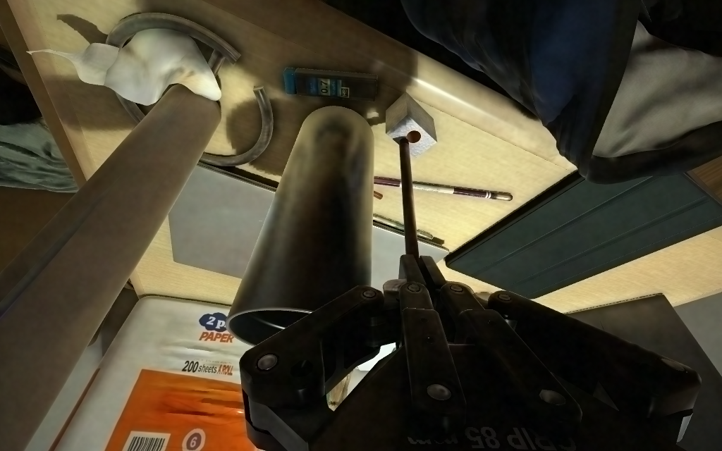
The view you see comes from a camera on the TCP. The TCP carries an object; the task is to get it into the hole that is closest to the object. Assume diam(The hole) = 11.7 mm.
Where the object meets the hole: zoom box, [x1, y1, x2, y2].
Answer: [350, 100, 450, 200]
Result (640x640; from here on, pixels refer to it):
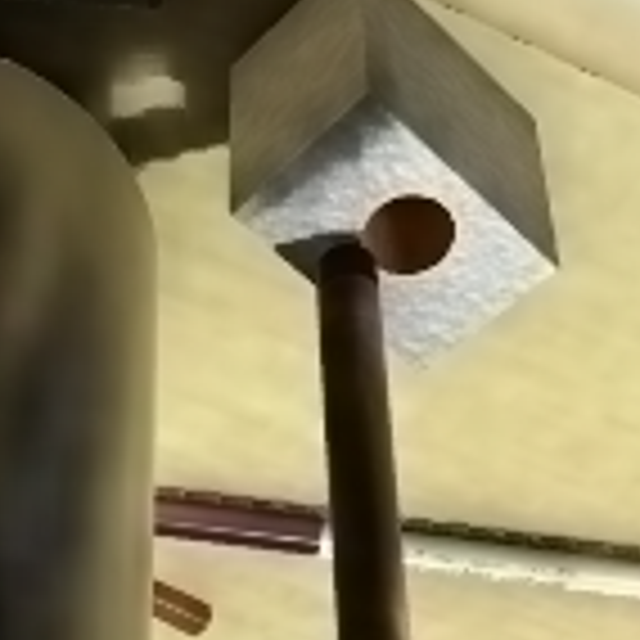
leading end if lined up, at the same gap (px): [409, 245]
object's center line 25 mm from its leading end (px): [355, 400]
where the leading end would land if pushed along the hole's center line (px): [345, 254]
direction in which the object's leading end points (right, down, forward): [0.04, -0.82, 0.57]
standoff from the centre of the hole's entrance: 2.0 mm
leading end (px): [345, 263]
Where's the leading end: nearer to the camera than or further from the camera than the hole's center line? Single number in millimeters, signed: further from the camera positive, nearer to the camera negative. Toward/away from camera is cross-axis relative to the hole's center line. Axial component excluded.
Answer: 1.6
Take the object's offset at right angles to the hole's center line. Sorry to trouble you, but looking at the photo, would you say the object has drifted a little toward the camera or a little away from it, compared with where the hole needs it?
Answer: away
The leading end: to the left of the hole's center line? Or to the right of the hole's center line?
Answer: left
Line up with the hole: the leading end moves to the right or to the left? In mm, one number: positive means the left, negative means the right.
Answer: -8.0
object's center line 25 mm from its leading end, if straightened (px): [351, 388]
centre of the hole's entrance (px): [408, 235]
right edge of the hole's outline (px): [455, 230]
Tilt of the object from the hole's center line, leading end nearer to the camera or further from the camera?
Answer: nearer
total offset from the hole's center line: 8.2 mm
